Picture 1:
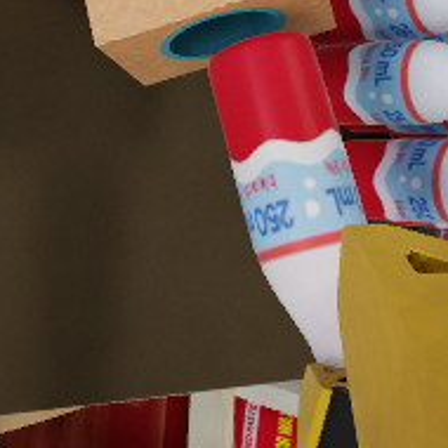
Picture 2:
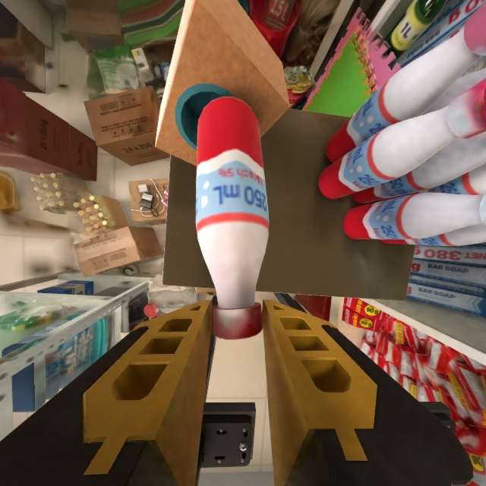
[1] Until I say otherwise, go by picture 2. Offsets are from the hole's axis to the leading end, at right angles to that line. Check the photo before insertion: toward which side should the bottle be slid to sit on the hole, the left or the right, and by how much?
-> The left, 12.6 mm

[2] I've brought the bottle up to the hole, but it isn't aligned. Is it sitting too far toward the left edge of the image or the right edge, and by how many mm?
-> The right edge, 12.6 mm

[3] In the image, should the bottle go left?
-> Yes

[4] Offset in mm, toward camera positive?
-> 6.2 mm
